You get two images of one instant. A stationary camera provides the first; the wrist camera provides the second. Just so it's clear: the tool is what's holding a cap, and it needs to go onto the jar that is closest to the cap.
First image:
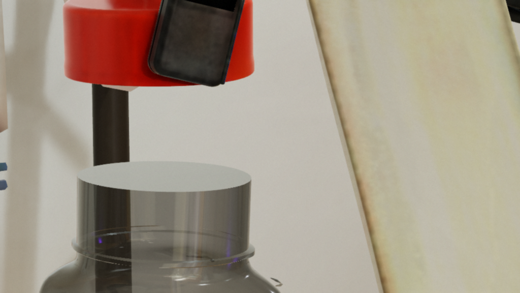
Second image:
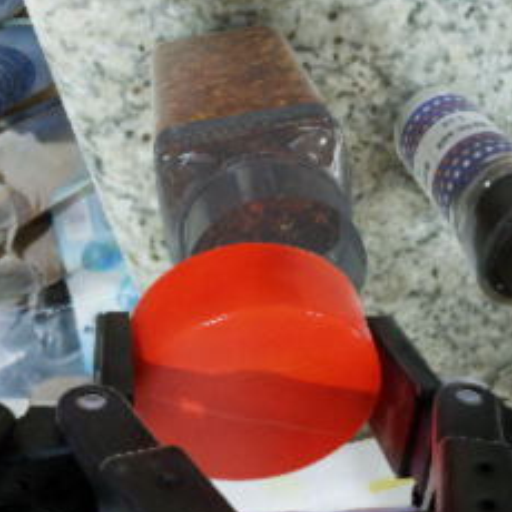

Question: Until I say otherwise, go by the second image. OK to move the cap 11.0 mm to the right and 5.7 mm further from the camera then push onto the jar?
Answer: No. Swing the cap's back end 4 deg nearer to the camera, pivoting on its leading end. Then make that move, and guide it straight on.
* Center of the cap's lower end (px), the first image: (160, 74)
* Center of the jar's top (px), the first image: (164, 175)
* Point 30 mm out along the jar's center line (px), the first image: (165, 71)
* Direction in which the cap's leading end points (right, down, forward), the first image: [0.03, 0.98, 0.19]
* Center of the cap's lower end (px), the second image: (245, 338)
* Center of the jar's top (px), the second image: (276, 279)
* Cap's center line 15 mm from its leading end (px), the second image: (253, 384)
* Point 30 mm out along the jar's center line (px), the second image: (296, 351)
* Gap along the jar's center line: 27.8 mm
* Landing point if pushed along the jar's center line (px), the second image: (232, 271)
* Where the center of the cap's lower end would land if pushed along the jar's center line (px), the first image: (158, 168)
